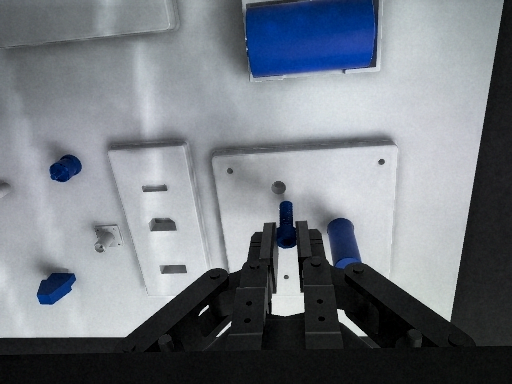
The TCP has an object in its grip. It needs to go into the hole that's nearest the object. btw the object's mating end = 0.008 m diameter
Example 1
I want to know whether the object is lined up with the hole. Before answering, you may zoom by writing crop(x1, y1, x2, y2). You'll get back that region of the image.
crop(240, 150, 340, 250)
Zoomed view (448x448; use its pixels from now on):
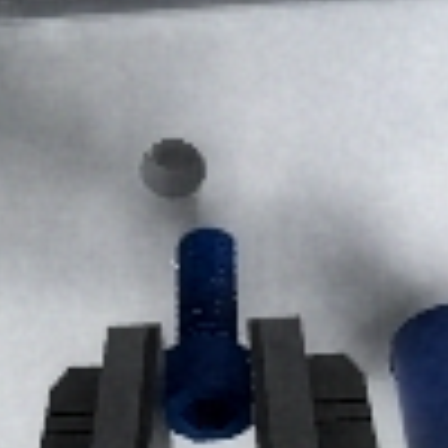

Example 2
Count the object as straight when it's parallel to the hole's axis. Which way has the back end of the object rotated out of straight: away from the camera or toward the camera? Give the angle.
Away from the camera, 21.2°

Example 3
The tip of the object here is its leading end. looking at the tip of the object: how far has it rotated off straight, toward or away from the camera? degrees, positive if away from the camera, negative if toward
-21.2°

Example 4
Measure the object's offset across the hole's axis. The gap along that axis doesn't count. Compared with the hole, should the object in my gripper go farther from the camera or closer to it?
It should go closer to the camera.

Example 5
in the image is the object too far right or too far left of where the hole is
too far right

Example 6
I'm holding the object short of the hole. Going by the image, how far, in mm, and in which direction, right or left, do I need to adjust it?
5.2 mm, left

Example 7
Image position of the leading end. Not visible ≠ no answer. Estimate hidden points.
[205, 245]

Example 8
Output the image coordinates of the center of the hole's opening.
[172, 169]

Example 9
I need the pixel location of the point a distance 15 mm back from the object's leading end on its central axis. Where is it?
[207, 331]

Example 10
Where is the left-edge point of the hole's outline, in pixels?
[139, 168]

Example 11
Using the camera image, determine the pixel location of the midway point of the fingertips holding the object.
[208, 413]

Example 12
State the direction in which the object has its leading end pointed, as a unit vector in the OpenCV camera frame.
[0.04, -0.74, 0.67]

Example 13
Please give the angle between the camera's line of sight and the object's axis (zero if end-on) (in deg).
49.5

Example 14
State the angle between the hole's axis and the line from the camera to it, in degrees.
25.7

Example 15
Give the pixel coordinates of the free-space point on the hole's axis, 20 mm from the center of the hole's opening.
[166, 237]

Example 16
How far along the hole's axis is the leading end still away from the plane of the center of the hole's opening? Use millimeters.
5.8 mm

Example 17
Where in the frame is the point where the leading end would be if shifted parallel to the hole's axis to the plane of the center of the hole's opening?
[206, 225]

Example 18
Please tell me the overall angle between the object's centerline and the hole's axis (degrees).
21.4
